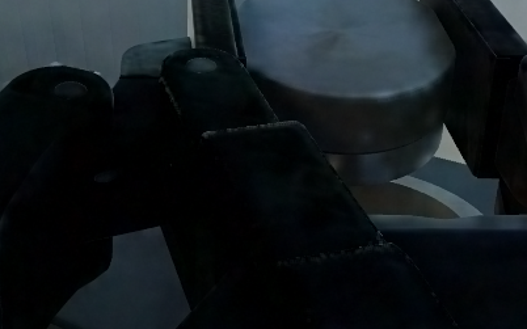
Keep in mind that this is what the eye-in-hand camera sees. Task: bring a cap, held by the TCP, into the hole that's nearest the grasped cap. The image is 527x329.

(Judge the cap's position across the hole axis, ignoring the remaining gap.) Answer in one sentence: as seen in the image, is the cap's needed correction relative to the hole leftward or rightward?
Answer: Its needed correction is rightward.

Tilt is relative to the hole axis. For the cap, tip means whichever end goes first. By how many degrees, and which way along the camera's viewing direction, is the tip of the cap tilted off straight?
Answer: 14° away from the camera

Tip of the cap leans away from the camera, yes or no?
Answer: Yes

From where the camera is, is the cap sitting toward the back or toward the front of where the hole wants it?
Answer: front
